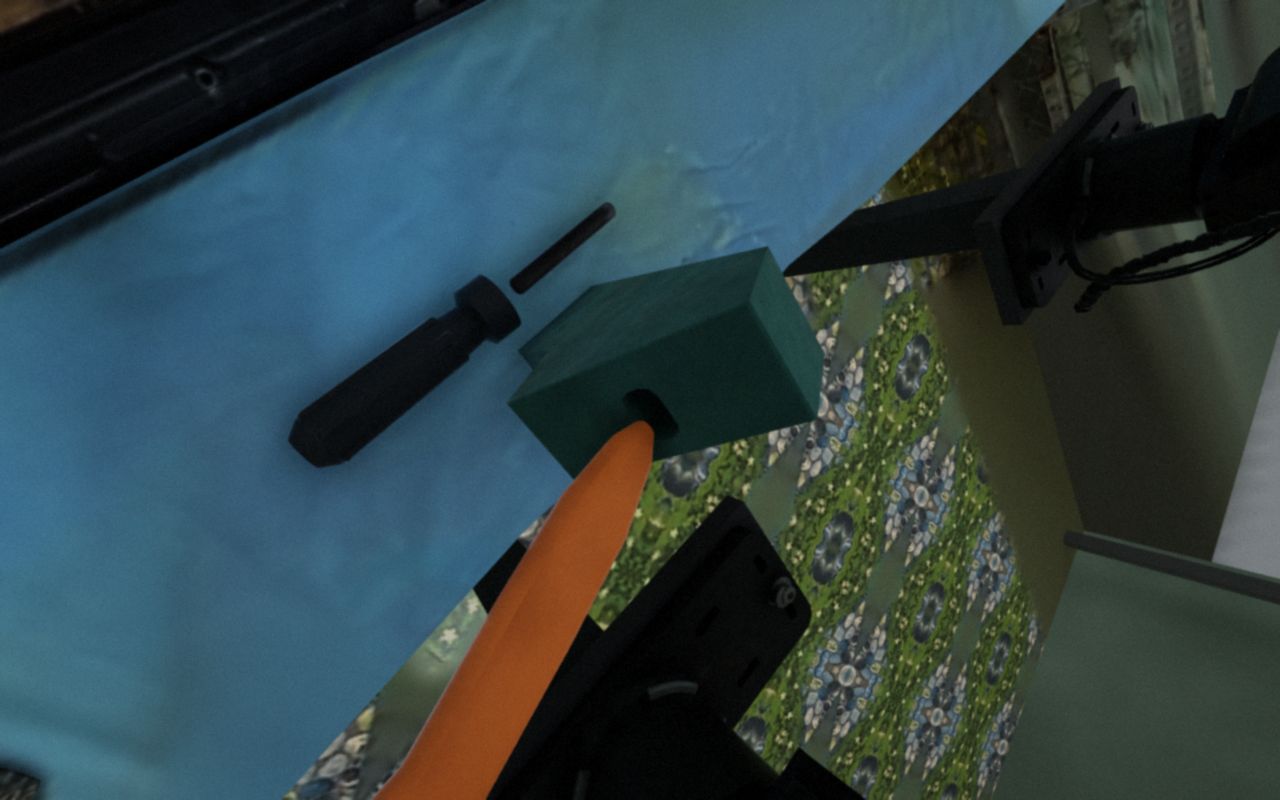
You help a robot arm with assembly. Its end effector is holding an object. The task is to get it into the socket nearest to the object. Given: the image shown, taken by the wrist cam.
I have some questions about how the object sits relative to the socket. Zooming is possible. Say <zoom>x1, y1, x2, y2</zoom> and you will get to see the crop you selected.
<zoom>460, 320, 790, 650</zoom>
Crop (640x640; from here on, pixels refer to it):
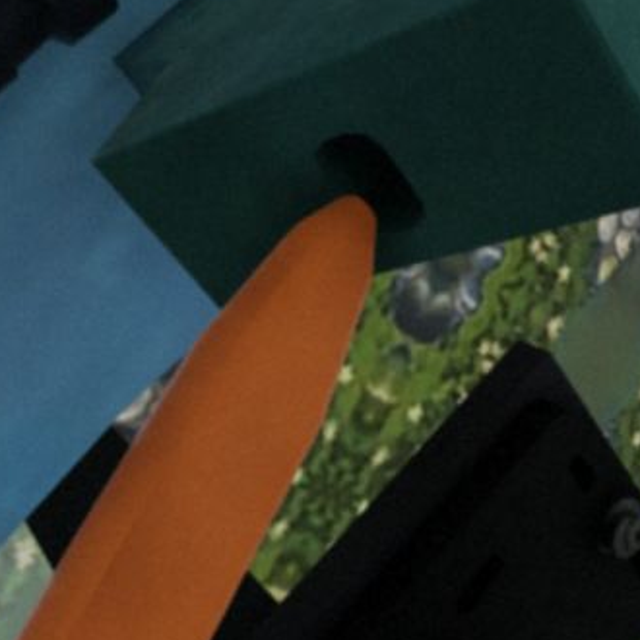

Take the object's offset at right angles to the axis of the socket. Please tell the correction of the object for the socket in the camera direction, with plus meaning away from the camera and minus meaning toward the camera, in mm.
-4.9 mm

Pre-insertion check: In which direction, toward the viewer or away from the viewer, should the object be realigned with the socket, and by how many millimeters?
Toward the viewer, 4.9 mm

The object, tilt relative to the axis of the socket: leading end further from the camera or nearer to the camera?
nearer

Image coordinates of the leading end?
x=355, y=211

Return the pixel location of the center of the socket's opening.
x=369, y=185

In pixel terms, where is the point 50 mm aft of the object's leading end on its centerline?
x=158, y=560

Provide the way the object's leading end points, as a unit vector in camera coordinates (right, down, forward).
[0.39, -0.64, 0.66]

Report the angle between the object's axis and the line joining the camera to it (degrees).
51°

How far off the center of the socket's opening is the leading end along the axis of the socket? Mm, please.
0.6 mm

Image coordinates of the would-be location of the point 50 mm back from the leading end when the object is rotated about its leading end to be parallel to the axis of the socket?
x=190, y=559

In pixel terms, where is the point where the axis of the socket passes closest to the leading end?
x=368, y=188

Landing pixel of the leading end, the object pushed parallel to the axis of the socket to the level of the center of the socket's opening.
x=357, y=208
